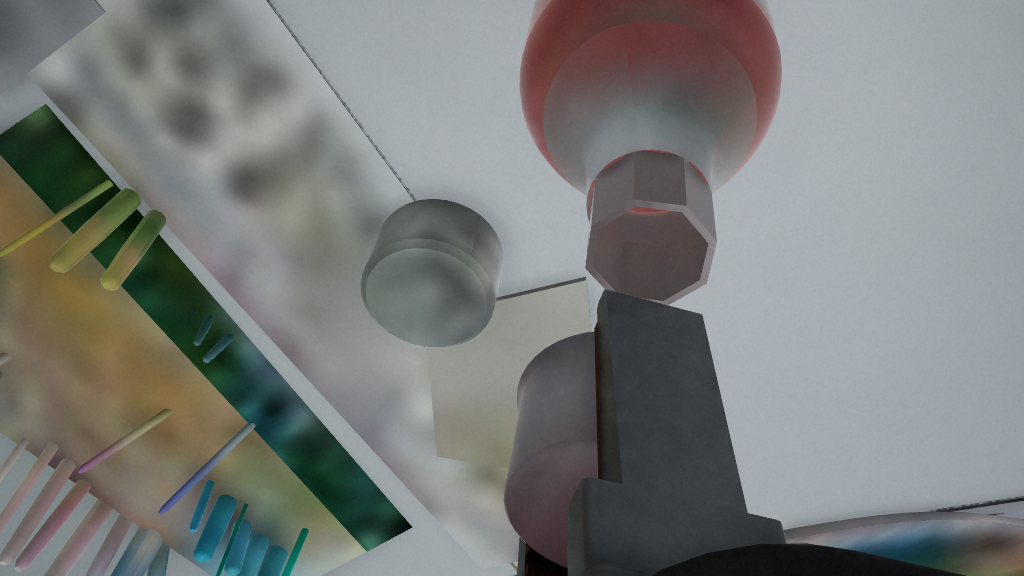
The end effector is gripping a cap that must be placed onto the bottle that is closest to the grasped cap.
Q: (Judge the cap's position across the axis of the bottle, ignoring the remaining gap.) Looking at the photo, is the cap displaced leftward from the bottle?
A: Yes

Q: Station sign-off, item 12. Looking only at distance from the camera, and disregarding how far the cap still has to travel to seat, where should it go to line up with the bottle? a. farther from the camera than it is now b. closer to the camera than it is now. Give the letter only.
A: b

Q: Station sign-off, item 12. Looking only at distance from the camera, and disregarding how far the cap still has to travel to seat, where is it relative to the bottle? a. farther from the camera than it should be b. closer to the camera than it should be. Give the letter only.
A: a

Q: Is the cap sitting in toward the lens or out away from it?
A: out
